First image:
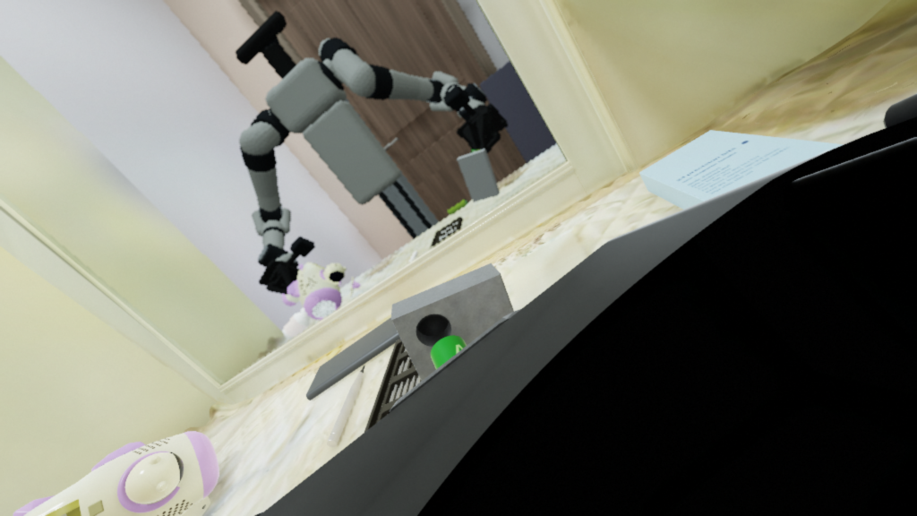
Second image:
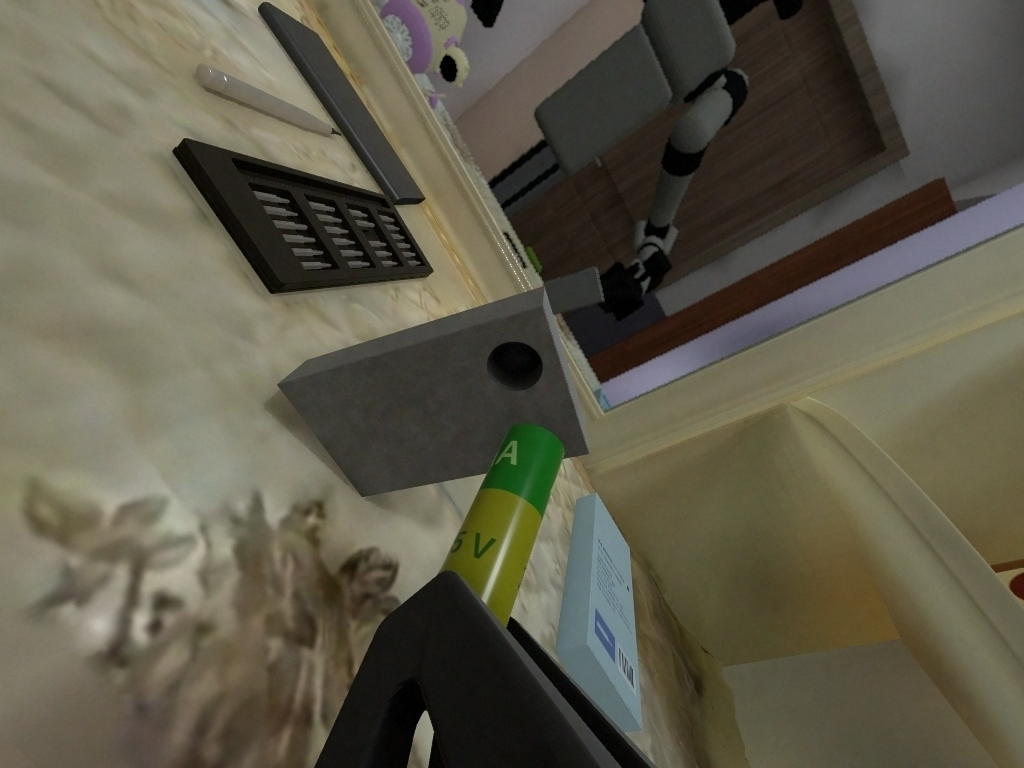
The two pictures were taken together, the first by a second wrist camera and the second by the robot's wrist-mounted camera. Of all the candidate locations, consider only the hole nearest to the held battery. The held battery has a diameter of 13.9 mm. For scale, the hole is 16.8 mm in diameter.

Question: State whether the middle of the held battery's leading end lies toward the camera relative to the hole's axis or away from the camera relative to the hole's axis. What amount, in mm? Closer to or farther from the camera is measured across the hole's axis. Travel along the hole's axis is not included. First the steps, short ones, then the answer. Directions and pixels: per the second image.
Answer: The second image: leading end at [536, 439], hole at [514, 367]
The first image: leading end at [446, 347], hole at [433, 330]
Let g be the gap along the axis, d the offset away from the second image's camera, and s the offset to the right in the second image
s ≈ 8.0 mm
In the second image it looks 15.6 mm out along the axis: 0.49 g + 0.87 d - 0.07 s = 15.6
In the first image it looks 3.6 mm across the axis (right is positive): 0.98 d + 0.21 s = 3.6
Solving: g = 29.5 mm, d = 2.0 mm
Answer: Away, 2.0 mm

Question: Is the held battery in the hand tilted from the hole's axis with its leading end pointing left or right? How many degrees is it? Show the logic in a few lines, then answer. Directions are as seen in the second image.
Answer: Leading end at [536, 439]
50 mm back along its center line: [427, 705]
If it were straight, that would be at [520, 714]
The difference has a component of 95.7 px left
At about 7.68 px/mm, that's 95.7 / 7.68 = 12.5 mm
Its tail end leans asin(12.5 / 50) = 14° that way, so its leading end points right
Answer: Right, 14°

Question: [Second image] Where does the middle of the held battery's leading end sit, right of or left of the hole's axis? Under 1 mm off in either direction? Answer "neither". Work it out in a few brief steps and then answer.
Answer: Leading end at [536, 439], hole at [514, 367]
Gap along the axis ≈ 29.8 mm
Pushed straight in, it lands at [540, 376]
Its miss has a component of 26.8 px right
Scale that way ≈ 3.34 px/mm
Offset = 26.8 / 3.34 = 8.0 mm
Answer: Right

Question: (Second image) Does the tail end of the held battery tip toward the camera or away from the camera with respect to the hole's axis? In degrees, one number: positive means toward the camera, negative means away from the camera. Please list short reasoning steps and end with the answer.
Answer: If it were straight, the held battery would be seen about 40° from end-on
It's seen about 54° from end-on
Its tail end leans 54 - 40 = 14° away from the camera, so its leading end points toward the camera
Answer: -14
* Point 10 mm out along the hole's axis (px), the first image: [435, 340]
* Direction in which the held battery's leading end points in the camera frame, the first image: [-0.37, -0.48, 0.79]
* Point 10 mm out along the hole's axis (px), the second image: [511, 384]
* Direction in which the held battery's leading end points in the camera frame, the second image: [0.36, -0.66, 0.67]
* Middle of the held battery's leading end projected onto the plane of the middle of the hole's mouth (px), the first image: [438, 314]
